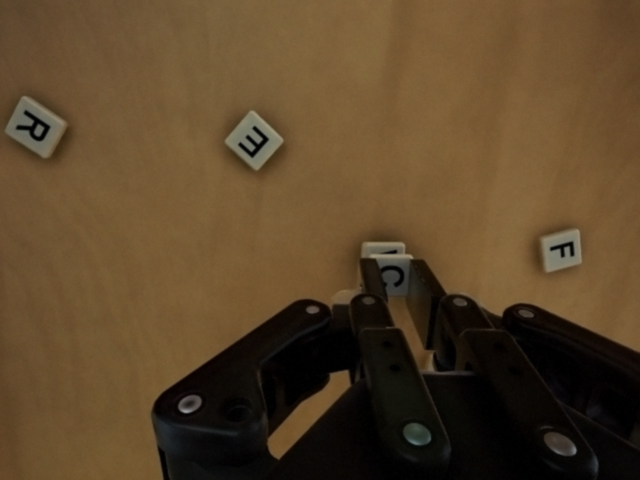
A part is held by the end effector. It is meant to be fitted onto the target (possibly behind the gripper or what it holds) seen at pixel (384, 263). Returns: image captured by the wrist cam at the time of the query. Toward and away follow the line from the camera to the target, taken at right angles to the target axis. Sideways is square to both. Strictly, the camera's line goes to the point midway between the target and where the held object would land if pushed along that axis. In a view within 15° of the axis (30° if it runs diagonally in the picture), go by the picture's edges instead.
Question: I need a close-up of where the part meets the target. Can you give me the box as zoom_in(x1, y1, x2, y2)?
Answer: zoom_in(340, 230, 440, 330)
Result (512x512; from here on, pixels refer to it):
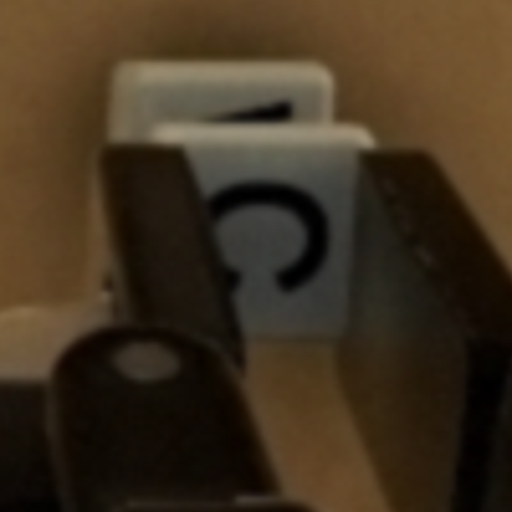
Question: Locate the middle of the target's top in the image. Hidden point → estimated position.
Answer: (228, 170)
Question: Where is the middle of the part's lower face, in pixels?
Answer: (251, 224)
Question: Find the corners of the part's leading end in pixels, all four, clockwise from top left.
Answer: (147, 120), (369, 122), (353, 326), (138, 324)
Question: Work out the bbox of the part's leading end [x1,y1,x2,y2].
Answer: [138, 120, 369, 326]
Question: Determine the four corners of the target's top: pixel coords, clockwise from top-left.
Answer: (131, 73), (338, 73), (321, 263), (121, 264)
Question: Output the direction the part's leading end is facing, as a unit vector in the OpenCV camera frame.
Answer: [0.00, -0.27, 0.96]
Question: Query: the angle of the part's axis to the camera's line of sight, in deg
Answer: 23°
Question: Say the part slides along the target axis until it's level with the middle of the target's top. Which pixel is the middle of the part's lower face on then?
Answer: (224, 171)
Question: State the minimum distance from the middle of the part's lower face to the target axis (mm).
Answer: 0 mm
